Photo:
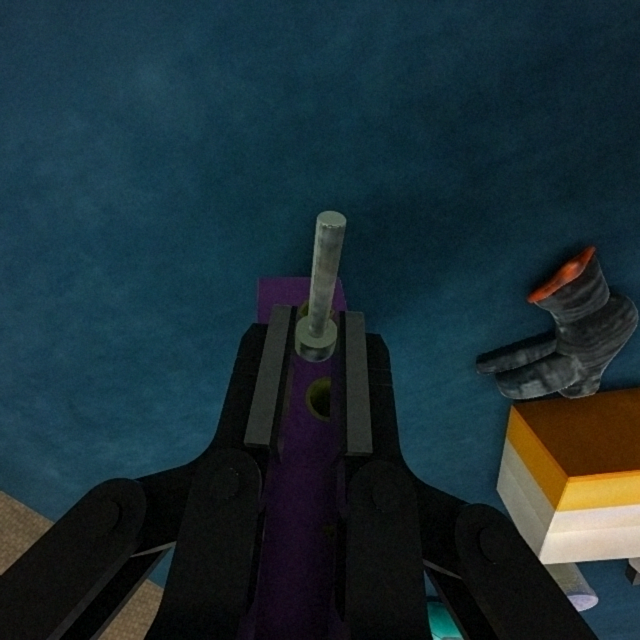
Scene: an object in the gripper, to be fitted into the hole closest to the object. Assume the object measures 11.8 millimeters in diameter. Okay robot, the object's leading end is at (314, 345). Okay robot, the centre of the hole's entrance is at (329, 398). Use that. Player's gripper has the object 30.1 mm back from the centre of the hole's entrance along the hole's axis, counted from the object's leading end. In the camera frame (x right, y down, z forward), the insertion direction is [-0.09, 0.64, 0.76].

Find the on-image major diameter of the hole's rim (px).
39
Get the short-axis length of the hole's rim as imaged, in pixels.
36
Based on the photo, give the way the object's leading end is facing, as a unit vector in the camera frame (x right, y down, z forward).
[-0.09, 0.64, 0.76]
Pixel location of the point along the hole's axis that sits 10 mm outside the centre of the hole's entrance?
(332, 385)
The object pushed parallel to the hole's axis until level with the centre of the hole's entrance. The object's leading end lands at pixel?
(308, 391)
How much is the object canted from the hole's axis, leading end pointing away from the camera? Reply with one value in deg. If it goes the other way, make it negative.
0
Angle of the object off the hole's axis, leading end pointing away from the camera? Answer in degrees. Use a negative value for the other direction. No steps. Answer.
0
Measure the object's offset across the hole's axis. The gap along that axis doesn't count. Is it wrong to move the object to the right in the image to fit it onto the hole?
No
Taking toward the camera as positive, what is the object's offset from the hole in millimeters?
-1 mm
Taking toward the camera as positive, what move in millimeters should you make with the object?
1 mm
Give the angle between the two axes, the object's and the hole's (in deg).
0
